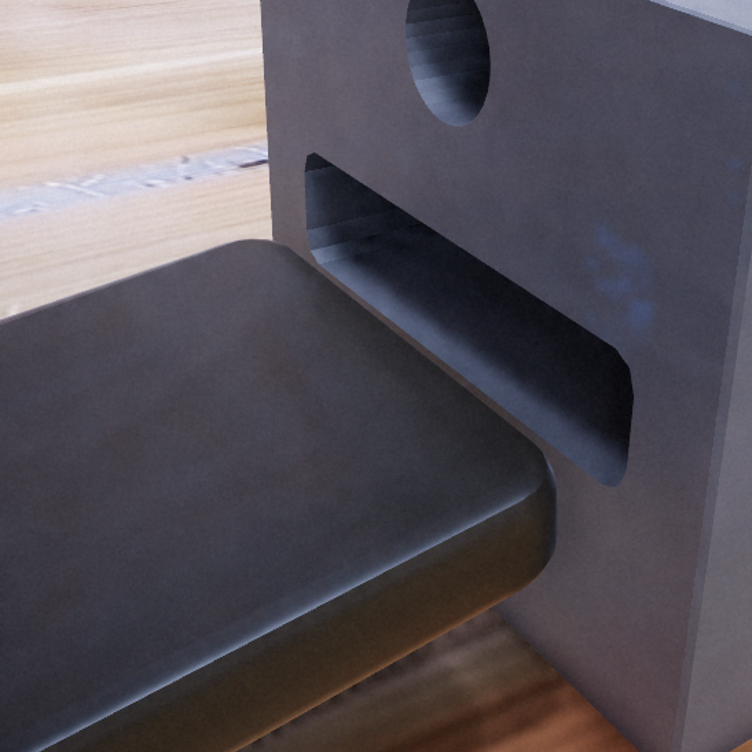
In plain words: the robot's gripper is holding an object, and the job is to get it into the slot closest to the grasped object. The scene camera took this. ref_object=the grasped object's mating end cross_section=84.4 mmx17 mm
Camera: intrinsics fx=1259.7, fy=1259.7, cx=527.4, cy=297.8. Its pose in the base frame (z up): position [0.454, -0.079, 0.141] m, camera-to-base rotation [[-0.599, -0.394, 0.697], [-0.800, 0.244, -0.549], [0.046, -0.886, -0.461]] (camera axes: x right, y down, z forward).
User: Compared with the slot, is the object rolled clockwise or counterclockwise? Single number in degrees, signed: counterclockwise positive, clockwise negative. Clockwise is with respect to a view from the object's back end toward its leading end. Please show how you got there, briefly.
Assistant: Across its leading end, its midline runs from (403, 329) to (410, 410)
Matched to the slot, that would run from (402, 329) to (410, 411)
So it's rolled about 1° clockwise
So: -1
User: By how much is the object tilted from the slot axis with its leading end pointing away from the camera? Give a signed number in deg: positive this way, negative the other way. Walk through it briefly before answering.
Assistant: Leading end at (406, 371)
50 mm back along its center line: (81, 510)
If it were straight, that would be at (74, 478)
The difference has a component of 4.1 px away from the camera
At about 1.76 px/mm, that's 4.1 / 1.76 = 2.3 mm
Its back end leans asin(2.3 / 50) = 3° that way, so its leading end points towards the camera
So: -3
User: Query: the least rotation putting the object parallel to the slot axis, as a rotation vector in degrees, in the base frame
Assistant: [6, 0, -1]
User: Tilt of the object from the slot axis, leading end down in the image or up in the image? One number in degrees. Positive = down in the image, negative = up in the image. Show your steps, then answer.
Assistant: Leading end at (406, 371)
50 mm back along its center line: (81, 510)
If it were straight, that would be at (74, 478)
The difference has a component of 33.5 px down in the image
At about 7.76 px/mm, that's 33.5 / 7.76 = 4.3 mm
Its back end leans asin(4.3 / 50) = 5° that way, so its leading end points up in the image
So: -5
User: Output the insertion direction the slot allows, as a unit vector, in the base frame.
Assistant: [0.00, -1.00, 0.00]
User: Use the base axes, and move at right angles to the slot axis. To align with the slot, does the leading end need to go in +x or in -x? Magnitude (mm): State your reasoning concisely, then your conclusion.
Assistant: Move down in the image ≈ -8.9 mm, along [-0.56, 0.00, -0.83]
Move away from the camera ≈ 1.0 mm, along [0.83, 0.00, -0.56]
x: -8.9 × -0.56 + 1.0 × 0.83 = 5.8 mm
So: 5.8 mm +x
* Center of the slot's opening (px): (442, 299)
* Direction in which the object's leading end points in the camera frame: [0.80, -0.33, 0.51]
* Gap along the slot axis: 10.0 mm
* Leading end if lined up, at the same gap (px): (386, 315)
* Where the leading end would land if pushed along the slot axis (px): (461, 353)
